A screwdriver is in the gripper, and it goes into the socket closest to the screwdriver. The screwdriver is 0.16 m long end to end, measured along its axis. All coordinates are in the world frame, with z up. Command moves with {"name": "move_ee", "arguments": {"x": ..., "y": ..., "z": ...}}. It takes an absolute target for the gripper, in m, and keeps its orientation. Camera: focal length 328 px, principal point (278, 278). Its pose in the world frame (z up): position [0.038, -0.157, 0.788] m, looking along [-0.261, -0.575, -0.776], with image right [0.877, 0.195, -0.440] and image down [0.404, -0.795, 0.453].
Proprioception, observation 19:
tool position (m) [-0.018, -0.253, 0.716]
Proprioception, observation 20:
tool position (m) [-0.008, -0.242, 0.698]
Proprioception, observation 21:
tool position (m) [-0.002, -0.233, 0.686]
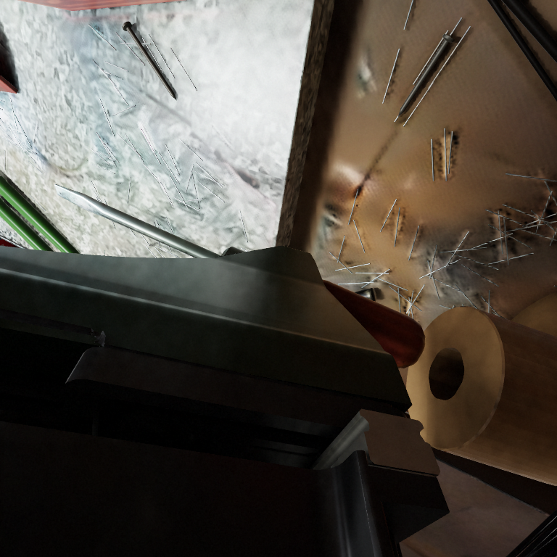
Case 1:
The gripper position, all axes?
[-0.002, -0.233, 0.686]

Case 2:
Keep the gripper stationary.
{"name": "move_ee", "arguments": {"x": -0.002, "y": -0.233, "z": 0.686}}

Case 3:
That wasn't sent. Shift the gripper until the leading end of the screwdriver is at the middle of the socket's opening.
{"name": "move_ee", "arguments": {"x": 0.013, "y": -0.244, "z": 0.679}}
